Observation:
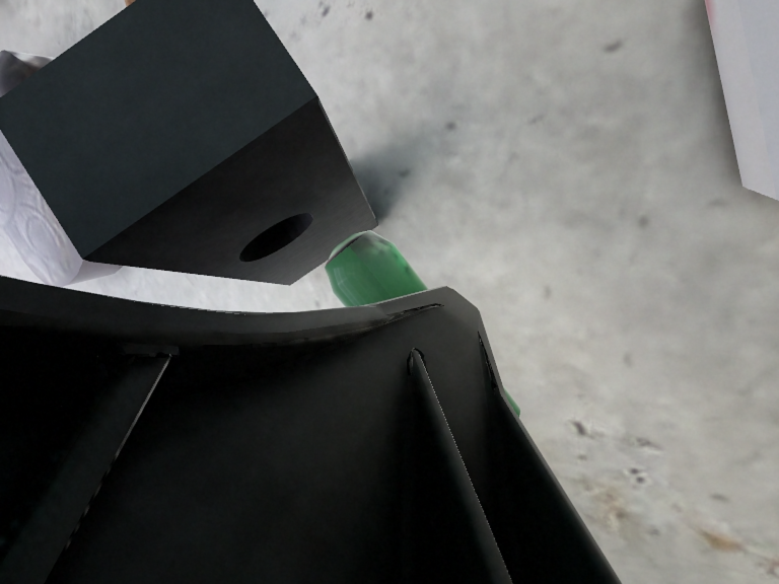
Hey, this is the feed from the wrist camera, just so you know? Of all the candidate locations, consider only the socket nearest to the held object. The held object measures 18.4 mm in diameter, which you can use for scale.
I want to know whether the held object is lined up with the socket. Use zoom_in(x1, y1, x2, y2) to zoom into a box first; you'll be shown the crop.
zoom_in(210, 90, 450, 330)
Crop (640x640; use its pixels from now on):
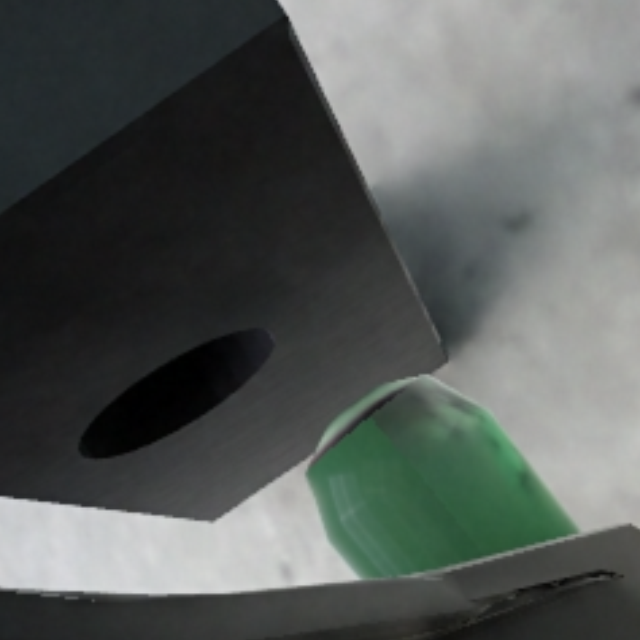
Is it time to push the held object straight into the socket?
Not yet. Swing the held object's back end 6° left and 7° closer to the camera, pivoting on its leading end. Move the held object 12.2 mm left and 1.3 mm farther from the camera. Then guide it straight in.
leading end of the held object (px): (352, 407)
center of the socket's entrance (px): (179, 395)
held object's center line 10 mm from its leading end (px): (424, 495)
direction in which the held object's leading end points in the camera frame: [-0.63, -0.78, -0.08]
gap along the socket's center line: 9.5 mm
